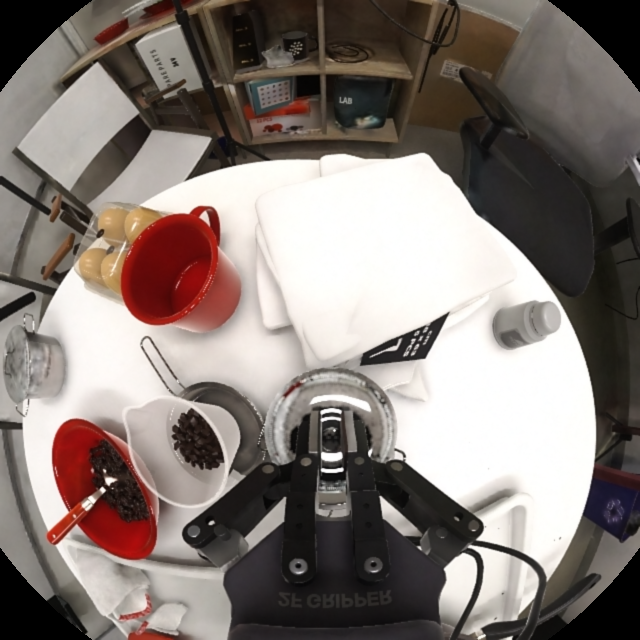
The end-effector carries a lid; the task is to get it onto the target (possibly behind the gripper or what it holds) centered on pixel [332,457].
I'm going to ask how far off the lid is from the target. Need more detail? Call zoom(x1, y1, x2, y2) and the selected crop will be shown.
zoom(170, 300, 480, 610)
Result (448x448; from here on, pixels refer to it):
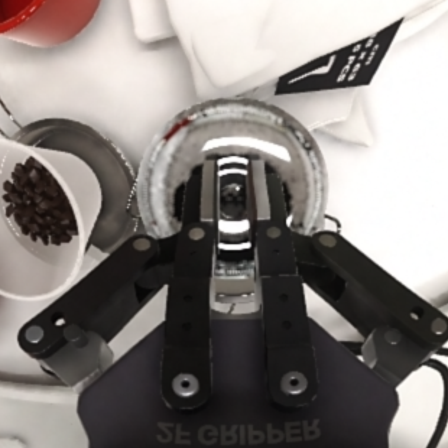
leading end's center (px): (233, 192)
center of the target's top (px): (234, 227)
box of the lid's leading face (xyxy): [137, 97, 327, 278]
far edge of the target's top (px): (241, 304)
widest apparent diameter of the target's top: 182 px
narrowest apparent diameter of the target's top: 163 px
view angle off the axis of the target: 19°
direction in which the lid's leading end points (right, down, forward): [0.02, 0.18, 0.98]
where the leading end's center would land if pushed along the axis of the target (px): (232, 186)
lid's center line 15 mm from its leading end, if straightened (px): (233, 200)

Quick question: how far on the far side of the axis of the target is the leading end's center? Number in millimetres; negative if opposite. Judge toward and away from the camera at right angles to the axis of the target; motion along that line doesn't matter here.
-23

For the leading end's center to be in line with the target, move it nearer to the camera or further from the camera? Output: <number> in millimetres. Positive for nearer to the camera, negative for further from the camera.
-23
